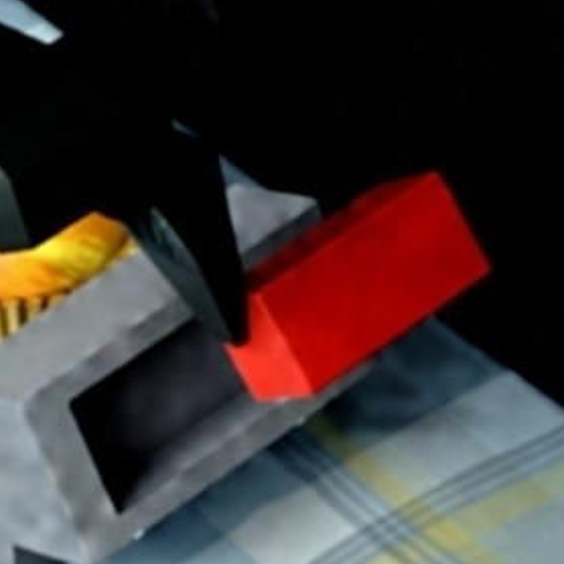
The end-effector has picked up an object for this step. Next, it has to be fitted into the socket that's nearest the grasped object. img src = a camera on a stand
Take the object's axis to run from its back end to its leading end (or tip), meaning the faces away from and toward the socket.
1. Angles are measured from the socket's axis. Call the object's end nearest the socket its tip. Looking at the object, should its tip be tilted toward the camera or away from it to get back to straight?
toward

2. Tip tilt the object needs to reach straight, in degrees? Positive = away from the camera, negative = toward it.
-10°

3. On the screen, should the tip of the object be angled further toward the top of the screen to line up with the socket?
Yes

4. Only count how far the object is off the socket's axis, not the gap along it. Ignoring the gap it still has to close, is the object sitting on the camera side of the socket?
No

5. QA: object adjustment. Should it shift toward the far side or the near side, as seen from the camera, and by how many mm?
Near side, 14 mm

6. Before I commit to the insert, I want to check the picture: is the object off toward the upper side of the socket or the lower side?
It's off toward the upper side in the picture.
